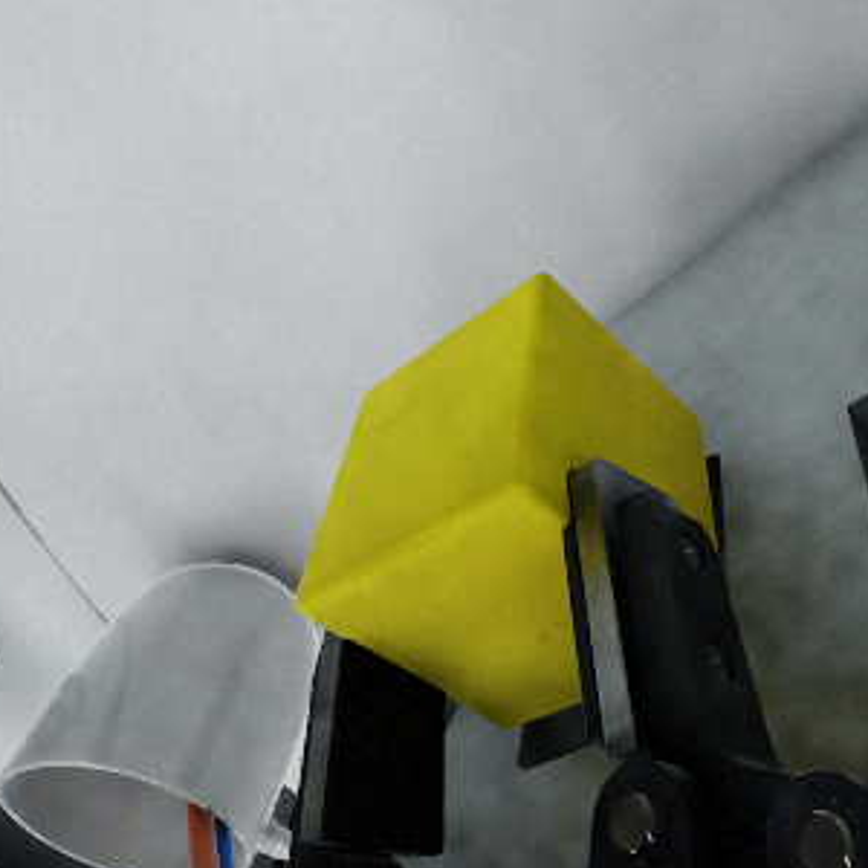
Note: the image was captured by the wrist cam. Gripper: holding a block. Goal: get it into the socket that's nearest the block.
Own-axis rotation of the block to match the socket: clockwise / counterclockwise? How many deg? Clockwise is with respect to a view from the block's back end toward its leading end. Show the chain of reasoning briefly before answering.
Across its leading end, its midline runs from [517, 611] to [717, 519]
Matched to the socket, that would run from [517, 608] to [717, 521]
So it's rolled about 1° counterclockwise
=> 1° clockwise

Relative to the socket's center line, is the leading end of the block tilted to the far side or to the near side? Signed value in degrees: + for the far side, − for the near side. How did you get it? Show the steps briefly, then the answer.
If it were straight, the block would be seen about 57° from end-on
It's seen about 50° from end-on
Its back end leans 57 - 50 = 7° to the near side, so its leading end points to the far side
=> 7

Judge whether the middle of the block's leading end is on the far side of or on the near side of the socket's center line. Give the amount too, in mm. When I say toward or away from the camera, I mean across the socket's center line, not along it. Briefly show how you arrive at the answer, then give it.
Leading end at [610, 568], socket at [623, 603]
Gap along the axis ≈ 6.8 mm
Pushed straight in, it lands at [634, 586]
Its miss has a component of 0.1 px to the near side
Scale that way ≈ 3.03 px/mm
Offset = 0.1 / 3.03 = 0.0 mm
=> 0.0 mm
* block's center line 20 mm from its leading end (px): [541, 516]
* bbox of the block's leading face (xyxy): [505, 419, 735, 736]
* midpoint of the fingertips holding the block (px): [498, 537]
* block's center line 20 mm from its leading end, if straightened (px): [535, 512]
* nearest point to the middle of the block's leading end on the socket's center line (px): [598, 586]
